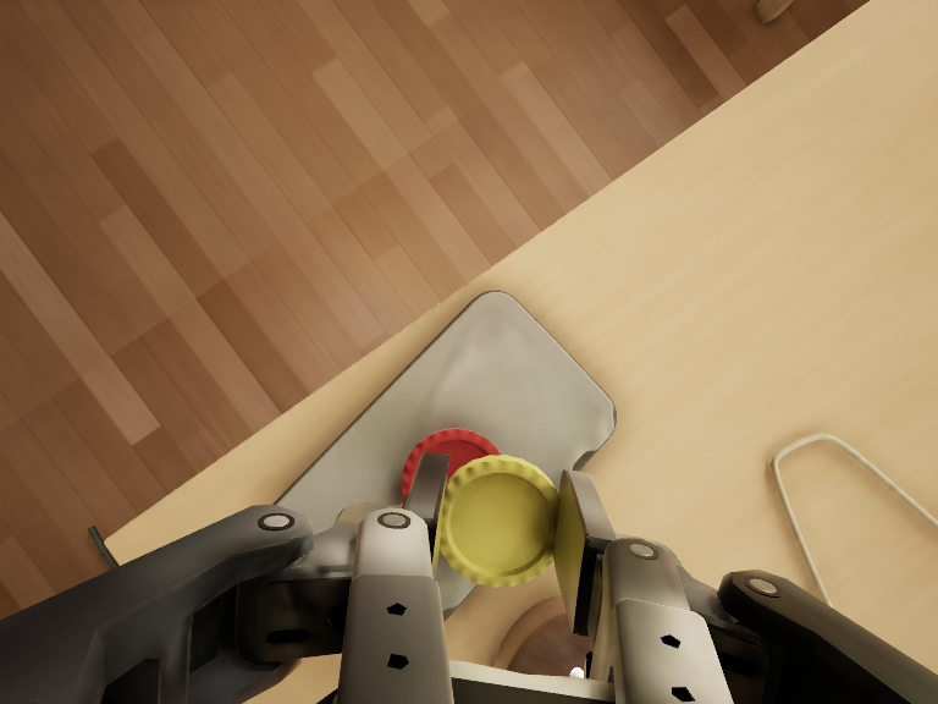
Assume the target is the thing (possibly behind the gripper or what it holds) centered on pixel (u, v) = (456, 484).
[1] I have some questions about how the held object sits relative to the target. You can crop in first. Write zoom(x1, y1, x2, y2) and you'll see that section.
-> zoom(320, 340, 580, 600)
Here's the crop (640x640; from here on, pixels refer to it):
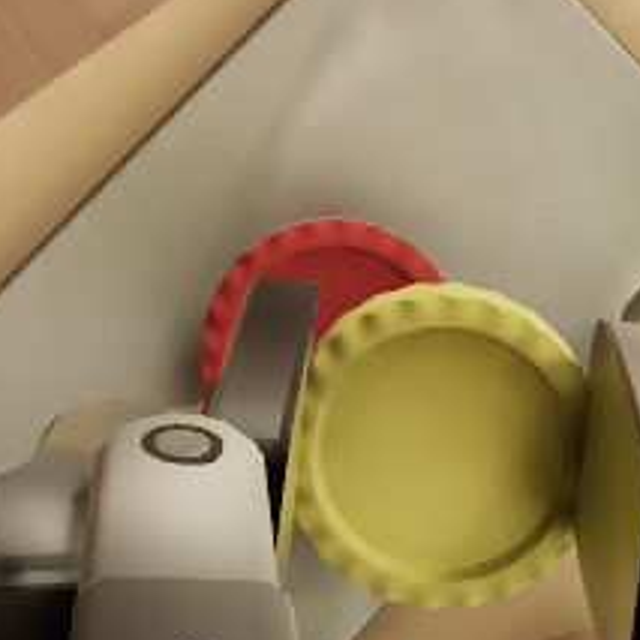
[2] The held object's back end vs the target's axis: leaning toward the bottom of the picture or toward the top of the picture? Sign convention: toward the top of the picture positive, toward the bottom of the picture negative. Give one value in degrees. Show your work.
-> Leading end at [440, 434]
10 mm back along its center line: [443, 471]
If it were straight, that would be at [456, 455]
The difference has a component of 16.2 px toward the bottom of the picture
At about 10.65 px/mm, that's 16.2 / 10.65 = 1.5 mm
Its back end leans asin(1.5 / 10) = 9° that way, so its leading end points toward the top of the picture
=> -9
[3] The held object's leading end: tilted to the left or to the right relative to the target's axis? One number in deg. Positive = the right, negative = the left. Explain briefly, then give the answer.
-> Leading end at [440, 434]
10 mm back along its center line: [443, 471]
If it were straight, that would be at [456, 455]
The difference has a component of 12.4 px to the left
At about 10.33 px/mm, that's 12.4 / 10.33 = 1.2 mm
Its back end leans asin(1.2 / 10) = 7° that way, so its leading end points to the right
=> 7
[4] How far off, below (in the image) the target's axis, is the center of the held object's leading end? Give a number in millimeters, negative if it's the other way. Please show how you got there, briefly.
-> Leading end at [440, 434], target at [334, 354]
Gap along the axis ≈ 25.0 mm
Pushed straight on, it lands at [408, 391]
Its miss has a component of 38.1 px toward the bottom of the picture
Scale that way ≈ 8.49 px/mm
Offset = 38.1 / 8.49 = 4.5 mm
=> 4.5
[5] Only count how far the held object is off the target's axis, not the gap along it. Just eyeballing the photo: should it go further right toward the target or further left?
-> It should go further left.
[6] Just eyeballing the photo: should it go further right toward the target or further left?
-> It should go further left.
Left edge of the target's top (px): [198, 356]
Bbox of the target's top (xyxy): [201, 221, 466, 490]
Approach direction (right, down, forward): [-0.10, 0.07, 0.99]
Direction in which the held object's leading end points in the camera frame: [0.02, -0.08, 1.00]
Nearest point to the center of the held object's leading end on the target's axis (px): [354, 391]
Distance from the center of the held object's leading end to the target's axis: 9.9 mm
